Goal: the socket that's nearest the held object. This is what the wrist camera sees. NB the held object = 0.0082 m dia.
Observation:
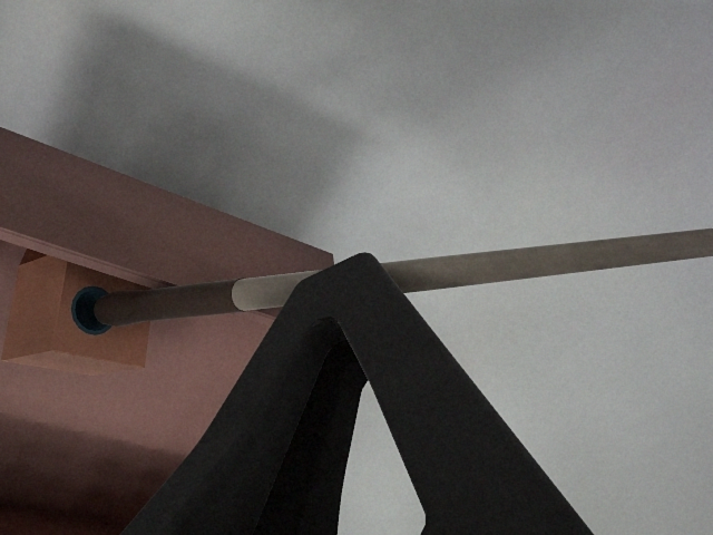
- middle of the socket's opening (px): [94, 310]
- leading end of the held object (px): [107, 310]
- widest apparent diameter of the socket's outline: 41 px
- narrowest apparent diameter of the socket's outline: 37 px
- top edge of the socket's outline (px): [89, 290]
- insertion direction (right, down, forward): [-0.79, 0.18, 0.58]
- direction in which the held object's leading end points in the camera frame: [-0.80, 0.10, 0.59]
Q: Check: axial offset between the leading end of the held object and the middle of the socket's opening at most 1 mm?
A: yes
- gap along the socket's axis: 0.6 mm
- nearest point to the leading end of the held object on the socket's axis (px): [95, 310]
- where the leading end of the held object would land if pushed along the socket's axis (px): [105, 310]
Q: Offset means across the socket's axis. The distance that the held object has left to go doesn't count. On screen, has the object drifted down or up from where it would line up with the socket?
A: Down
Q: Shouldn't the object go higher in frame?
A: Yes
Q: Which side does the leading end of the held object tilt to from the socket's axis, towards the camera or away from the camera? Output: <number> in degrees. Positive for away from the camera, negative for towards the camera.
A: +0.8
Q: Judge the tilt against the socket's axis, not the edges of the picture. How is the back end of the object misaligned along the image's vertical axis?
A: Tilted down
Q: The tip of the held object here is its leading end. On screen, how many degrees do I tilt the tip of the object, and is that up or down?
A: 4.3°, down
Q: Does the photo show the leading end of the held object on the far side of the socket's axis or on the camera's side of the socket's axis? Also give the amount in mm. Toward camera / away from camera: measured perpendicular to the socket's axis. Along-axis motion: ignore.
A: far side, 2.8 mm
